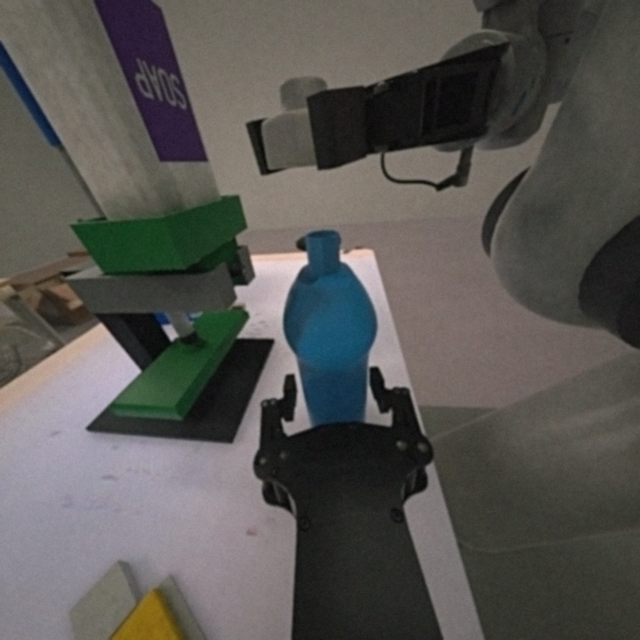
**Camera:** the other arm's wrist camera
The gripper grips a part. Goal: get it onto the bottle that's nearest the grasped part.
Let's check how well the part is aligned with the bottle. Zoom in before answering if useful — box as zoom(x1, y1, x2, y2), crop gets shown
zoom(190, 30, 480, 320)
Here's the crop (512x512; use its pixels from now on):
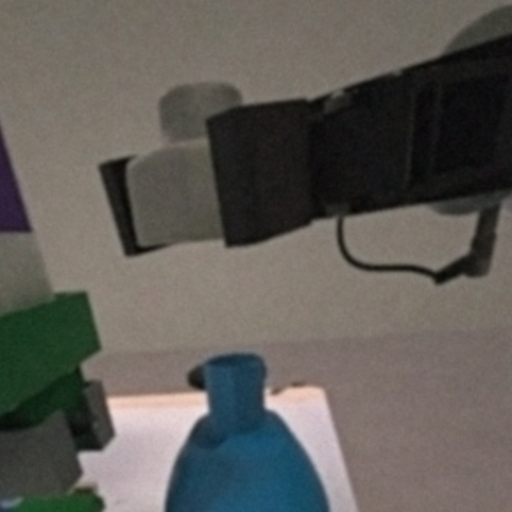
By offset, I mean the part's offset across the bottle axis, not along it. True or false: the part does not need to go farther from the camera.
False
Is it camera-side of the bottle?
Yes.
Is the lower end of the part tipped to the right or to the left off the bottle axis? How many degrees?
0°
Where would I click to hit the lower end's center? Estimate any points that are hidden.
x=210, y=239
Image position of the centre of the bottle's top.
x=233, y=360
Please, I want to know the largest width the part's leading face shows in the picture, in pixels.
144
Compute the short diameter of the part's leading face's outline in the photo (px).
1
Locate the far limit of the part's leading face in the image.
x=211, y=240
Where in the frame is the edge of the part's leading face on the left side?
x=139, y=246
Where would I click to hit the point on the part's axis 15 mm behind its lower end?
x=203, y=153
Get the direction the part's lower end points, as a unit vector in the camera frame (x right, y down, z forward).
[0.08, 0.82, 0.57]
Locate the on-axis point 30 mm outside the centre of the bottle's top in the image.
x=223, y=236
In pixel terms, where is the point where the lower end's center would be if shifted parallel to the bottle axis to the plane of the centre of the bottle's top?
x=222, y=369
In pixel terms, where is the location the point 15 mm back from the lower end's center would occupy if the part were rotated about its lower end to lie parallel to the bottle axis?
x=202, y=153
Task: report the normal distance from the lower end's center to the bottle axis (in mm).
9.3
